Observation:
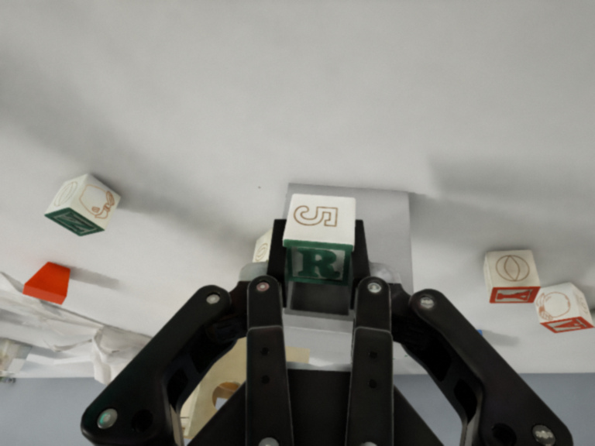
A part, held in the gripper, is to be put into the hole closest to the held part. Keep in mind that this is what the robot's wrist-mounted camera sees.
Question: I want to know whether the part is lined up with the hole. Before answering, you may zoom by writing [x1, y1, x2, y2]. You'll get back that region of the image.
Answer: [230, 230, 380, 380]
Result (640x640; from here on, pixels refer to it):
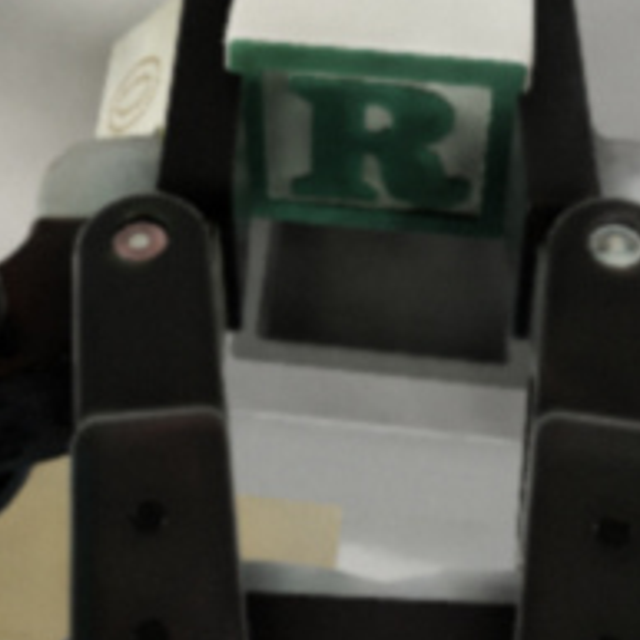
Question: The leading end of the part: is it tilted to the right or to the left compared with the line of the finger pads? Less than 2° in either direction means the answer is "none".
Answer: none
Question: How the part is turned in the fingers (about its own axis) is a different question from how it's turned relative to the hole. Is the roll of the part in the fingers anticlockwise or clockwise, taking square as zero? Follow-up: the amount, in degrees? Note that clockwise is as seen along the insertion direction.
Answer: clockwise, 5°
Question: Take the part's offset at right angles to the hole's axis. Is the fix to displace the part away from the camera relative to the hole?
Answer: No
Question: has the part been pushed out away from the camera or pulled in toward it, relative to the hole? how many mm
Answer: pushed out away from the camera, 4.9 mm
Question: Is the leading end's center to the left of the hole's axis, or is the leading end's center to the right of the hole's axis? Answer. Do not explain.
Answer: left
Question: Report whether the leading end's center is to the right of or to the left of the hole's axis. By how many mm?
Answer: left, 1.6 mm
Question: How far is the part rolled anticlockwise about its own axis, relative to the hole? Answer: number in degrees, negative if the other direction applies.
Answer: 0
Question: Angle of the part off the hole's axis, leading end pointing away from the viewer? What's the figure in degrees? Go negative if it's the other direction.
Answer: -12
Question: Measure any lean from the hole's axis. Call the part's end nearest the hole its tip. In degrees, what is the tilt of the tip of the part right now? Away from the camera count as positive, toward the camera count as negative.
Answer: -12°
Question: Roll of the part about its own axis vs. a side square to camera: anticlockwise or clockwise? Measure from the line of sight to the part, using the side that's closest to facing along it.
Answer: clockwise
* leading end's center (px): (383, 127)
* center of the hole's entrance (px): (393, 234)
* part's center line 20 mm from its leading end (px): (386, 11)
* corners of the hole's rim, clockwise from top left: (286, 116), (522, 137), (511, 366), (254, 338)
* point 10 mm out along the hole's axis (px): (394, 201)
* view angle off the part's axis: 39°
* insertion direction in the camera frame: [0.04, 0.55, 0.83]
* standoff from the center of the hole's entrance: 19.6 mm
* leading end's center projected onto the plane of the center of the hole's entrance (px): (381, 199)
